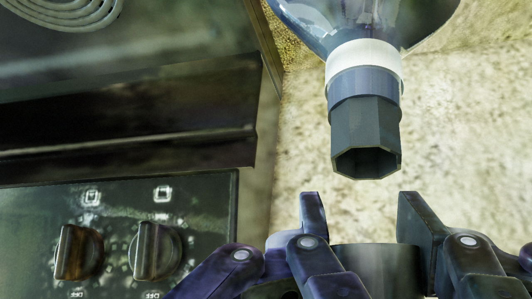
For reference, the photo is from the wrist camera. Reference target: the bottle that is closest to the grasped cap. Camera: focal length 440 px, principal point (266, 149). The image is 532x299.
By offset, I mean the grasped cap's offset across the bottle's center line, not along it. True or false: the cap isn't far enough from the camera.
False

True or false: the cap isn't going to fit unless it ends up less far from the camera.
True

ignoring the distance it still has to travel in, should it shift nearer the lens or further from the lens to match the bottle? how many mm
nearer the lens, 3 mm

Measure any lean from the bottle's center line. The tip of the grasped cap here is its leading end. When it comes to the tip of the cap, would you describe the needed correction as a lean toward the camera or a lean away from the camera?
Away

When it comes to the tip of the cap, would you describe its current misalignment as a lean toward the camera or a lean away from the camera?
Toward
